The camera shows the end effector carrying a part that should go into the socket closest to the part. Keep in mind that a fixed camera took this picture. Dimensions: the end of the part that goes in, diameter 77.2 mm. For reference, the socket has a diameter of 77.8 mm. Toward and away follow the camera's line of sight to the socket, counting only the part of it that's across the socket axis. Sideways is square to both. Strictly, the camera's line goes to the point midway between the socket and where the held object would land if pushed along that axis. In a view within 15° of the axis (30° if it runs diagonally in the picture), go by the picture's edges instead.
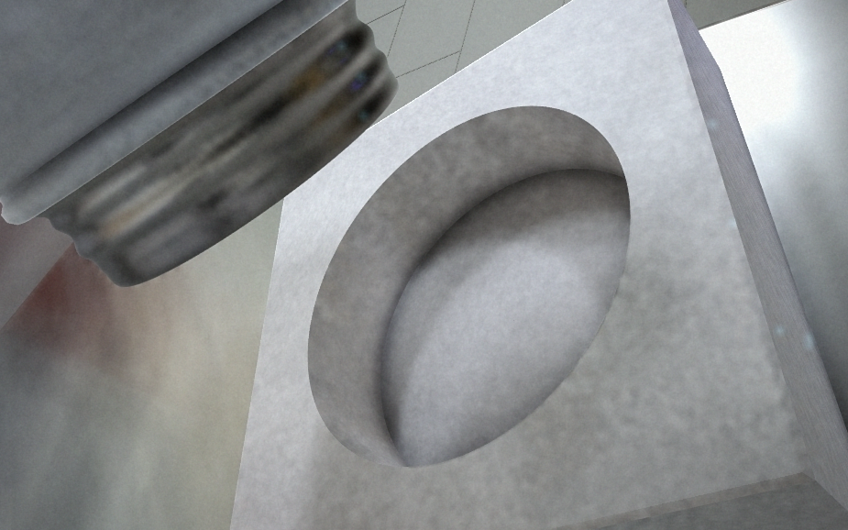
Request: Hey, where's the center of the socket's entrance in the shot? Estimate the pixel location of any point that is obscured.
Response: (446, 270)

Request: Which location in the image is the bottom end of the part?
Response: (260, 178)

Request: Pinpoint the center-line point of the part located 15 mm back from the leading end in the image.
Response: (202, 103)

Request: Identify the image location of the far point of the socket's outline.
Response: (360, 210)

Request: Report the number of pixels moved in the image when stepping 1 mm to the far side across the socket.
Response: 3.3

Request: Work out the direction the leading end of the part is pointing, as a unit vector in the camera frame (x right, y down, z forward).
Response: [0.52, 0.76, 0.38]

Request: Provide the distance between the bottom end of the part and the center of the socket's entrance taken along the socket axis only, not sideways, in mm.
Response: 38.8

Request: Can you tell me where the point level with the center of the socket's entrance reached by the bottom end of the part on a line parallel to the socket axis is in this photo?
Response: (408, 282)

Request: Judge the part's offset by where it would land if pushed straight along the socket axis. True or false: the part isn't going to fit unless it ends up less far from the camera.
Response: True

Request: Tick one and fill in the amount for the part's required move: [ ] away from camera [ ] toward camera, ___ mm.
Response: Toward camera, 7.6 mm

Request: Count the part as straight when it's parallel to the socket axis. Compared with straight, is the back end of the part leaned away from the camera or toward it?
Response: Away from the camera

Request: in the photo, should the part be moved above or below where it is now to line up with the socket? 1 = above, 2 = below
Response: 1

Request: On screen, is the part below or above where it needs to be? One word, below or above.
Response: below

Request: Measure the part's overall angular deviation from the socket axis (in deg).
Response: 24
